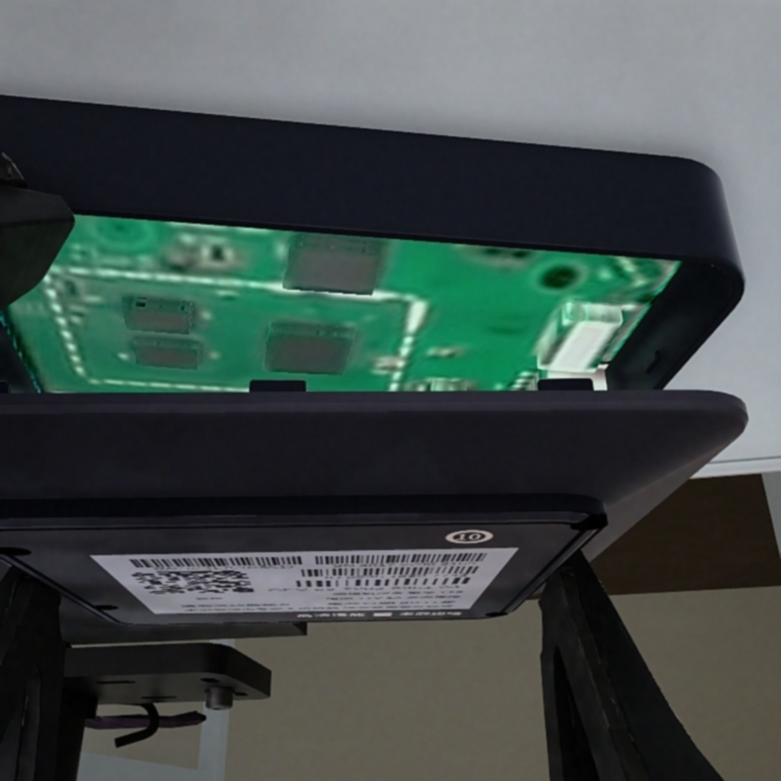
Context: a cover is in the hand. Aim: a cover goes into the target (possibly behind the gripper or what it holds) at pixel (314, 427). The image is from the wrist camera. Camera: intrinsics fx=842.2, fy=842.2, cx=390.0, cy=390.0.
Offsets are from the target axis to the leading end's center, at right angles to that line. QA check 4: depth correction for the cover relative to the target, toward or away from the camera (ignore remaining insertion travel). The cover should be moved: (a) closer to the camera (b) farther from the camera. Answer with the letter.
b
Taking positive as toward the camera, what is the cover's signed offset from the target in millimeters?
+1.4 mm
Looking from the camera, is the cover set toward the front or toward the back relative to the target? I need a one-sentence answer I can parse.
It is set toward the front.
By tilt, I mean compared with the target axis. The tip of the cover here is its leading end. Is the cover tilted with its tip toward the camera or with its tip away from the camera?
It's tilted 4° with its tip toward the camera.
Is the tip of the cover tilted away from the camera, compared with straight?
No
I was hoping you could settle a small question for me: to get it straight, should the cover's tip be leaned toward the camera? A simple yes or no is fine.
No
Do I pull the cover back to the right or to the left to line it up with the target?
right
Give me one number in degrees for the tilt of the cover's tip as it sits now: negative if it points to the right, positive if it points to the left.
+2°
